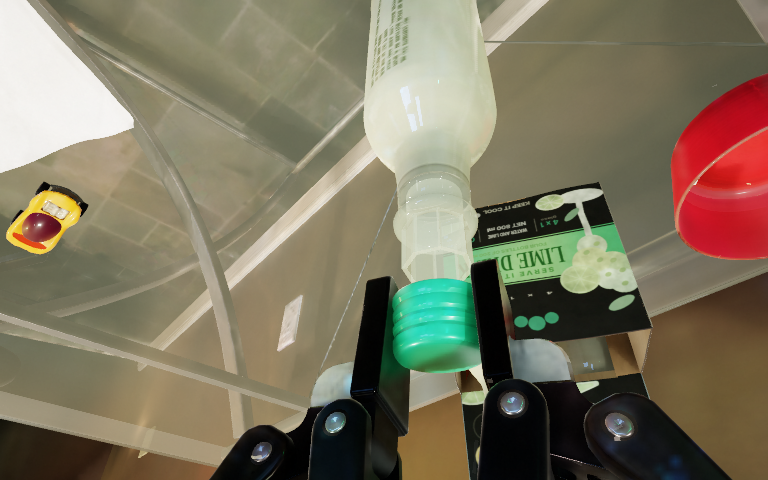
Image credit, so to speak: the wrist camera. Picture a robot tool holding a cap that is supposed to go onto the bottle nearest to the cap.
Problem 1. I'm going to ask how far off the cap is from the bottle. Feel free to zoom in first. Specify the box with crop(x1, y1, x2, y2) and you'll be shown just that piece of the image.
crop(310, 210, 510, 410)
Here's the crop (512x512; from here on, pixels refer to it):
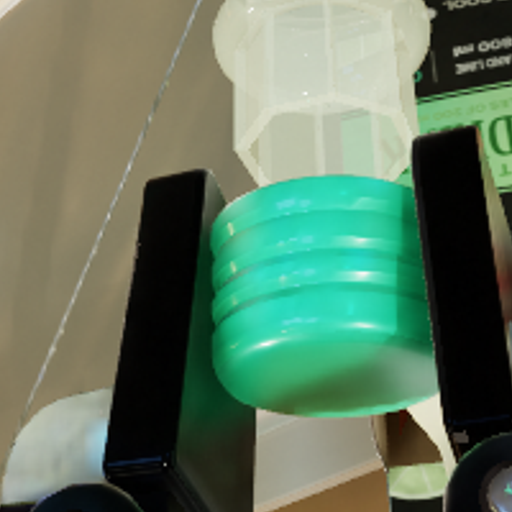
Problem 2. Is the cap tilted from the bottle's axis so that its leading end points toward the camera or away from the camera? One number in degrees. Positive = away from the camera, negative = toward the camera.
-7
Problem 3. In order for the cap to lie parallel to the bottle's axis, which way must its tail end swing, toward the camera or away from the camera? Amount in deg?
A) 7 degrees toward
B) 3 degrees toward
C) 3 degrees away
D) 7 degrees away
A
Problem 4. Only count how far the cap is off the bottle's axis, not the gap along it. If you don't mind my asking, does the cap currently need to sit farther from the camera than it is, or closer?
closer
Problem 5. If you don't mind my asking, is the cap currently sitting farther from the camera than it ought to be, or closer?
farther
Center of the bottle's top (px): (327, 150)
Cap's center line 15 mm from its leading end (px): (335, 358)
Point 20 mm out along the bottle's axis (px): (335, 312)
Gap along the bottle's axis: 7 mm
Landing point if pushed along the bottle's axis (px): (325, 174)
